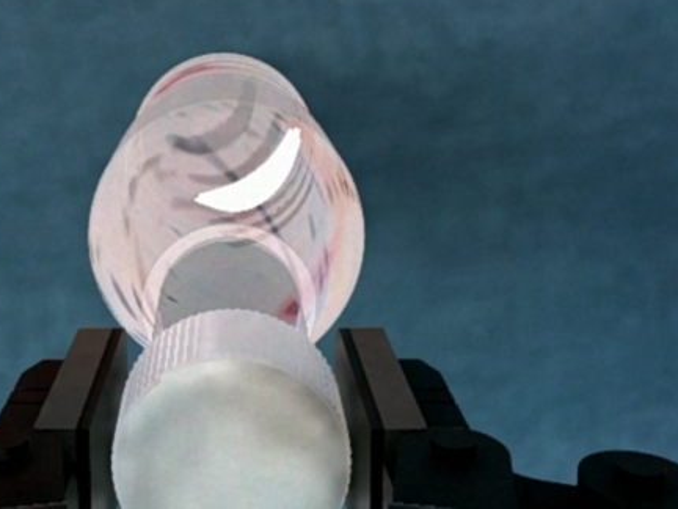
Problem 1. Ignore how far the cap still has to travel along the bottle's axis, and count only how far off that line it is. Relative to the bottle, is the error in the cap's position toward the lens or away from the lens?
Away from the lens
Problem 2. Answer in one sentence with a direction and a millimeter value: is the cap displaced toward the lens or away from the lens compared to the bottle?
It is displaced 4.2 mm away from the lens.
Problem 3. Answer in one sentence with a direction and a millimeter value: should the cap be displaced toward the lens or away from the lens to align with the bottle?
It should be displaced 4.2 mm toward the lens.
